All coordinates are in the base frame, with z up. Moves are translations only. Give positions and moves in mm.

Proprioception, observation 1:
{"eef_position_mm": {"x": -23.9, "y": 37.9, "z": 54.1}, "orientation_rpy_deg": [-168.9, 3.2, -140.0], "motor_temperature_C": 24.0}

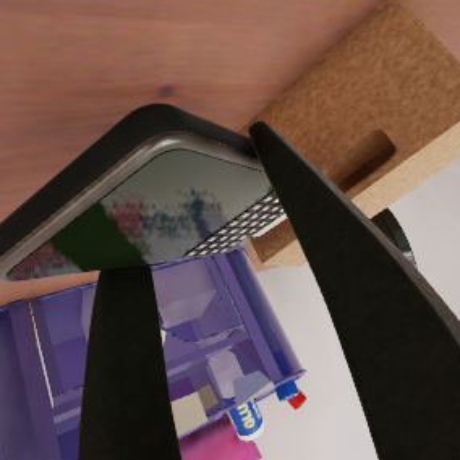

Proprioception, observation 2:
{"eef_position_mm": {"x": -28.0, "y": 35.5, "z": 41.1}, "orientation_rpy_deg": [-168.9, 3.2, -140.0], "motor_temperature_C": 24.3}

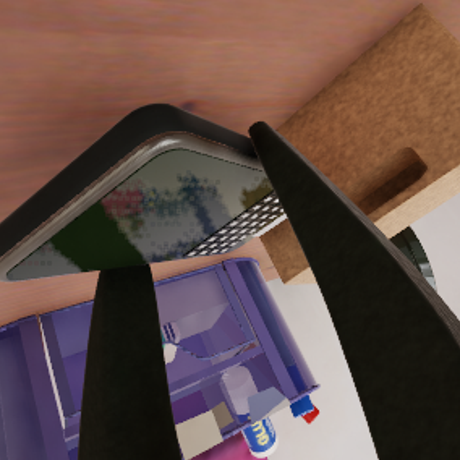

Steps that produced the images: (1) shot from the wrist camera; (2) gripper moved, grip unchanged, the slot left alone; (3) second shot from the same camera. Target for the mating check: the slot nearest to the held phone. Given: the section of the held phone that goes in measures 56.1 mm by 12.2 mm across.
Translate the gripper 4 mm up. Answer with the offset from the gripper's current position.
{"x": 0.0, "y": 0.0, "z": 4.0}
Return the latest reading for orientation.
[-168.9, 3.2, -140.0]
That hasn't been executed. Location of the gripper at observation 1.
{"x": -23.9, "y": 37.9, "z": 54.1}
